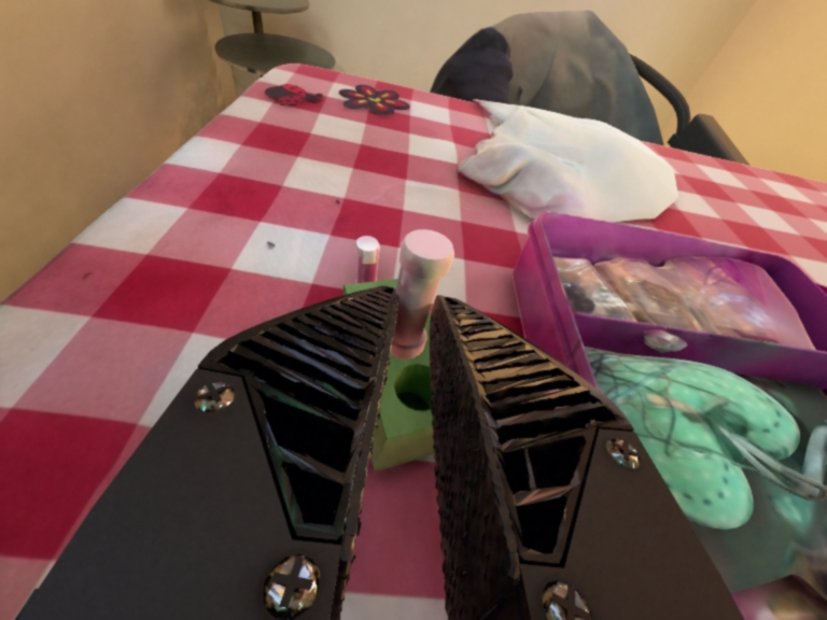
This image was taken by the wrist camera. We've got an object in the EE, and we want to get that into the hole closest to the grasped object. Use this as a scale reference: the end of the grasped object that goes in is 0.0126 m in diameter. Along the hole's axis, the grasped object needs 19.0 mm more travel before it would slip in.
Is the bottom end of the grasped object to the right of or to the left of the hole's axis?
left
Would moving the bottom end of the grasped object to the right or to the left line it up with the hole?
right
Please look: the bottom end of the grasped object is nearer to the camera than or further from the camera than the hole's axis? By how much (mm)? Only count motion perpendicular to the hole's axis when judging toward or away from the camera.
1.7 mm further
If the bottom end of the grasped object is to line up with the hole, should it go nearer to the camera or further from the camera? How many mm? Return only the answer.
1.7 mm nearer
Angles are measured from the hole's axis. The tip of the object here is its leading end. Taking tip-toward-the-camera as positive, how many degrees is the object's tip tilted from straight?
3 degrees
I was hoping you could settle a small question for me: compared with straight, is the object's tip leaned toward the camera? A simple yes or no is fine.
Yes
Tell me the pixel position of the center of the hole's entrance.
[419, 386]
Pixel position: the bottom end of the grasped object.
[404, 344]
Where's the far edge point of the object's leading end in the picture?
[409, 330]
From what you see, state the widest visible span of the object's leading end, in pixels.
40
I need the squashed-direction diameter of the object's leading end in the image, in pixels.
31
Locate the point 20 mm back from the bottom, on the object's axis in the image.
[415, 301]
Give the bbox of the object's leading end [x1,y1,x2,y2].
[384, 329, 423, 361]
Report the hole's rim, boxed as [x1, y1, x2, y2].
[394, 364, 444, 410]
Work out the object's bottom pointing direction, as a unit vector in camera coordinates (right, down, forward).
[-0.17, 0.67, 0.73]
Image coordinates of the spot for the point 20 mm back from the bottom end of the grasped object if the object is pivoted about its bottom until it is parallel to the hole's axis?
[415, 304]
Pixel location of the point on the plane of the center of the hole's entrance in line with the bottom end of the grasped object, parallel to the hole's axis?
[396, 373]
